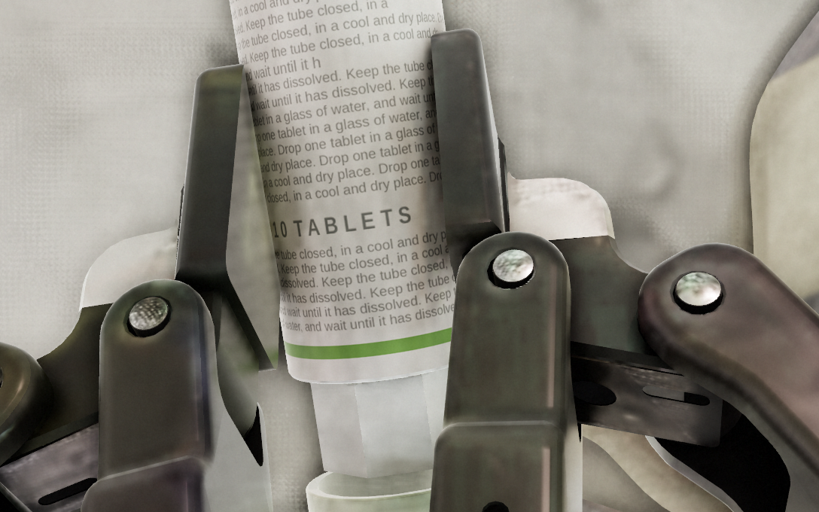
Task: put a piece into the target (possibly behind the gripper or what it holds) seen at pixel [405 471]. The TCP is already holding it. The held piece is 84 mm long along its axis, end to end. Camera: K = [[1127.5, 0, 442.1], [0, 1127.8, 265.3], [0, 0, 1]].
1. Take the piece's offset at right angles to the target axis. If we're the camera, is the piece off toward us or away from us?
away from us
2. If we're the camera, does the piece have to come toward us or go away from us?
toward us
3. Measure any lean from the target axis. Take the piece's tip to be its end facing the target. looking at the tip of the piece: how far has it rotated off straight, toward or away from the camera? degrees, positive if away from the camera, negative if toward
+5°
